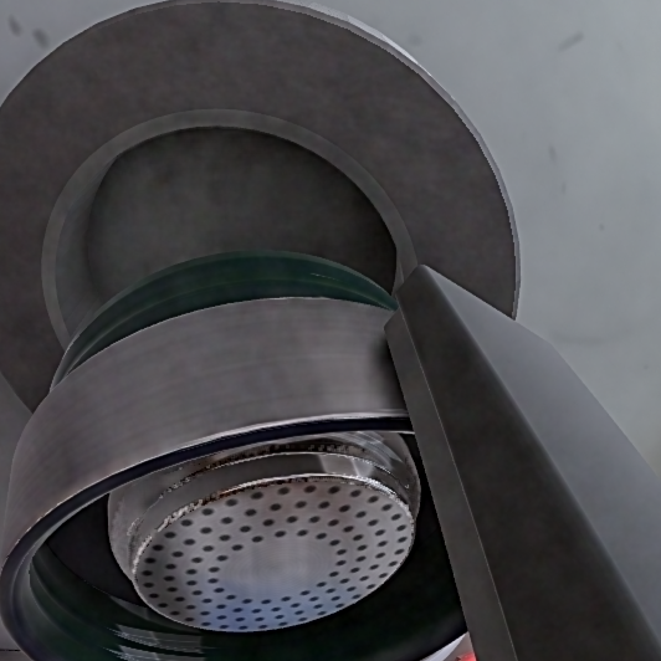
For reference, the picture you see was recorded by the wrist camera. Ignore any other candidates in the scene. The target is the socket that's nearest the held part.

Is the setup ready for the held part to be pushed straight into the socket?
Not yet. Tilt the held part's back end 17.1° left and 3.1° towards the camera, pivoting on its leading end. Shift the held part 7.8 mm left and 9.6 mm towards the camera. Then push it straight in.
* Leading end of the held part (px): (242, 410)
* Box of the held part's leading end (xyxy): [53, 248, 420, 521]
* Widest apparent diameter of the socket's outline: 354 px
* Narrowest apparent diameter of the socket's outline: 309 px
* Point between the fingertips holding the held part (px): (282, 489)
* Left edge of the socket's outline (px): (55, 254)
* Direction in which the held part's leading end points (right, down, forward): [-0.17, -0.47, 0.87]
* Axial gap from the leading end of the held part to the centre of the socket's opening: 14.8 mm
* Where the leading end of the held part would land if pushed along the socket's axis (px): (253, 360)
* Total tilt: 17.4°
